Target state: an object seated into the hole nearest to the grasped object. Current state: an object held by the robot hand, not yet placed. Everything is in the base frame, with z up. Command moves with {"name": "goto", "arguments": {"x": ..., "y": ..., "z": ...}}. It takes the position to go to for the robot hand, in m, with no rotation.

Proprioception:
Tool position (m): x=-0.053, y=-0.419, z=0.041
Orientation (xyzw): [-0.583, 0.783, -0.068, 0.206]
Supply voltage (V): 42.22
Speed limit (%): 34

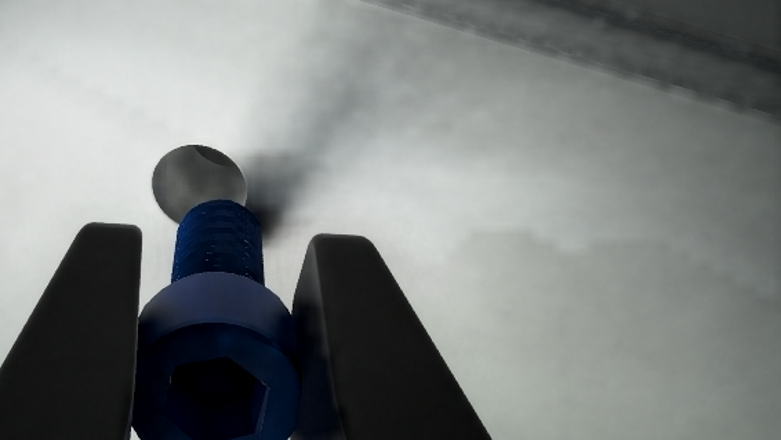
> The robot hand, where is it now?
x=-0.053, y=-0.419, z=0.041
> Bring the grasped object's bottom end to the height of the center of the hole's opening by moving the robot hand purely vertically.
{"name": "goto", "arguments": {"x": -0.053, "y": -0.419, "z": 0.040}}
